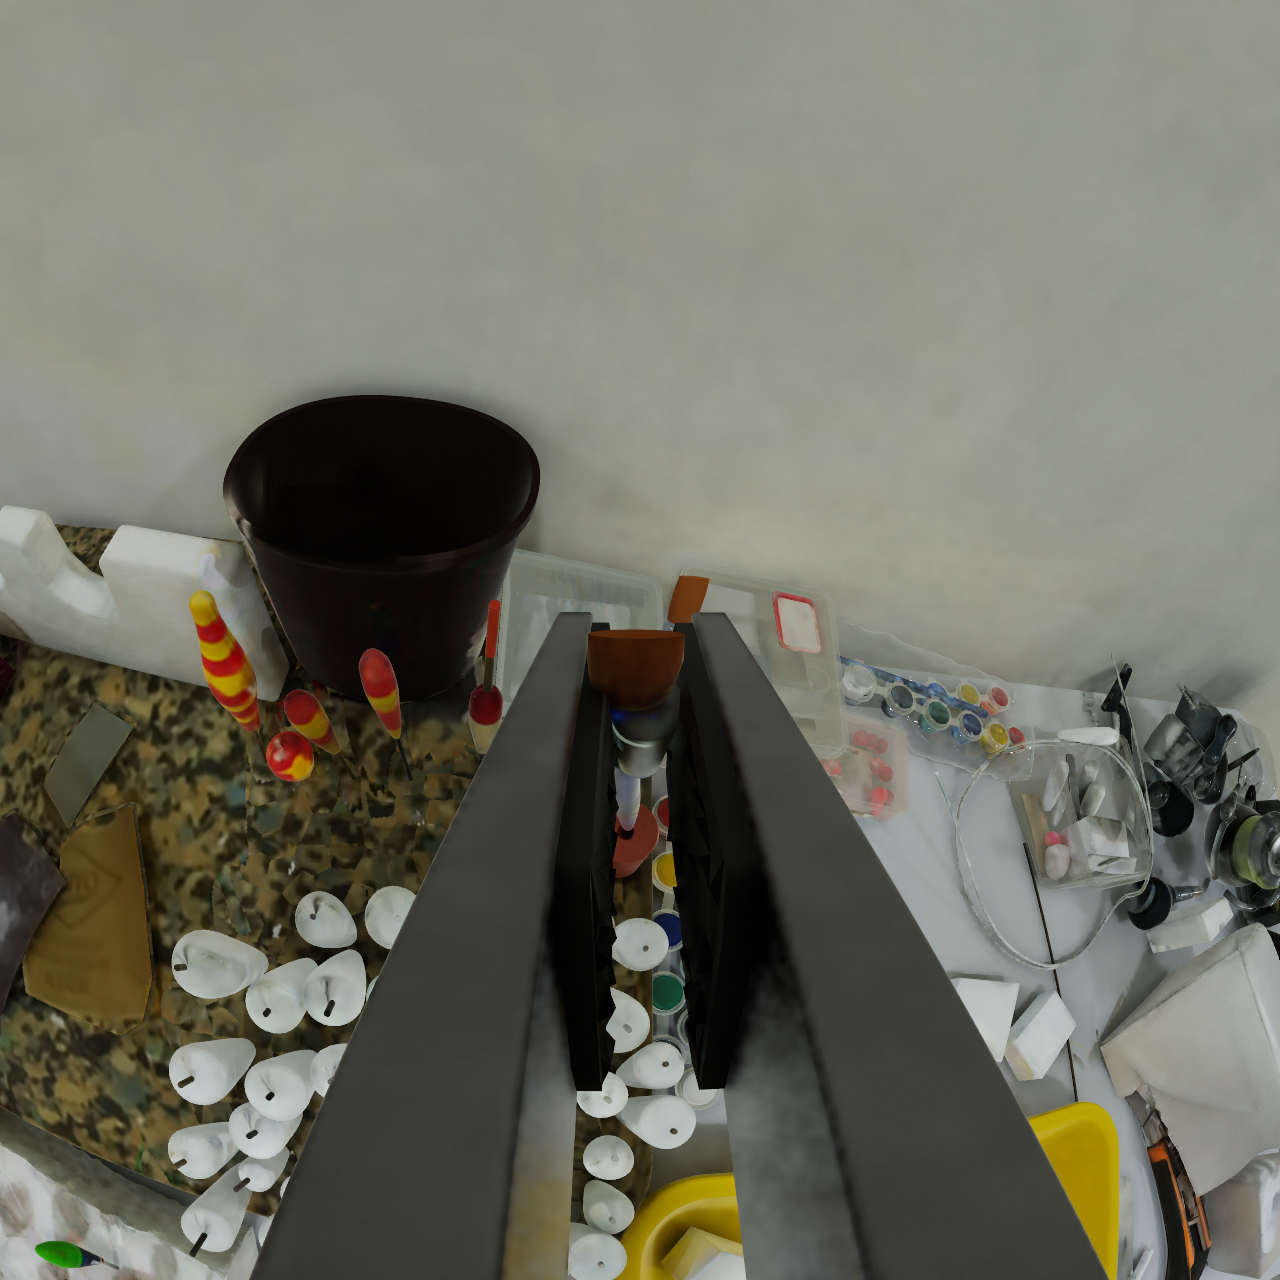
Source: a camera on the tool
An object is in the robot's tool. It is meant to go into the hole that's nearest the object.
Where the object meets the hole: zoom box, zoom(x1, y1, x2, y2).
zoom(580, 790, 680, 890)
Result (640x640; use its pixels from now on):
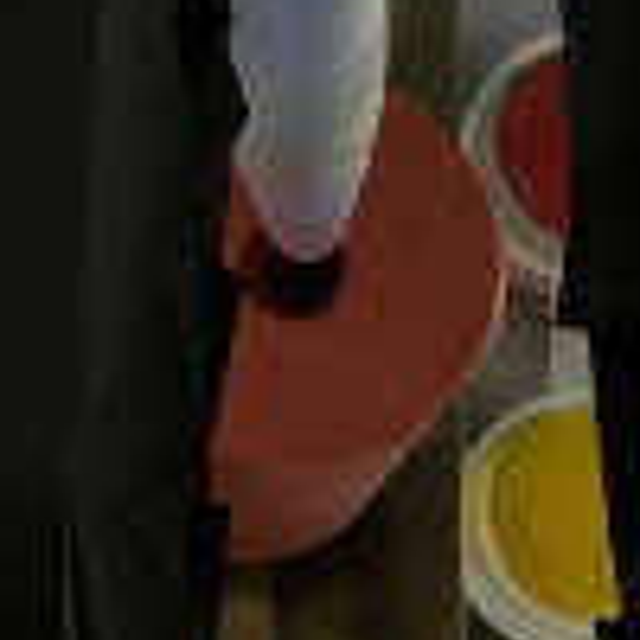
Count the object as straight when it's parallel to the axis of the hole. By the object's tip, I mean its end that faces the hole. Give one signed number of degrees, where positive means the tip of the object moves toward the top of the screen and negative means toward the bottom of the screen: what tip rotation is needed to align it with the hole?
4
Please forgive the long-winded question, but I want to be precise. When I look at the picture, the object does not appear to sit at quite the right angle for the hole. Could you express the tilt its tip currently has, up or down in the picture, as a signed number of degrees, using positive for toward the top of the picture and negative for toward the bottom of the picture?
-4°
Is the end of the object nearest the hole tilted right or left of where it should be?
left
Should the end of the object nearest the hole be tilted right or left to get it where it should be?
right
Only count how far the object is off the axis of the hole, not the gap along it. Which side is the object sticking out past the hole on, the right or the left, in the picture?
right
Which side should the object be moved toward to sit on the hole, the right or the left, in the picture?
left
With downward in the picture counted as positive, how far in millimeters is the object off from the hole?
-1.6 mm
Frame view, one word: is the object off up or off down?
up
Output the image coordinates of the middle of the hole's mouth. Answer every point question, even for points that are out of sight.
(291, 266)
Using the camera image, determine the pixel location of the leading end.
(307, 228)
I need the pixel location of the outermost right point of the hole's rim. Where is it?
(345, 266)
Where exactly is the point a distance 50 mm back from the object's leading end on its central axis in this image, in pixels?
(304, 95)
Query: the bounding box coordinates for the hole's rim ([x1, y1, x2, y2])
[237, 213, 345, 320]
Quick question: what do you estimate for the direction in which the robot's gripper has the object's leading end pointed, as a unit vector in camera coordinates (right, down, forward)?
[-0.02, 0.37, 0.93]
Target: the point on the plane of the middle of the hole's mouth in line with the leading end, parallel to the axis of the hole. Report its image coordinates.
(329, 234)
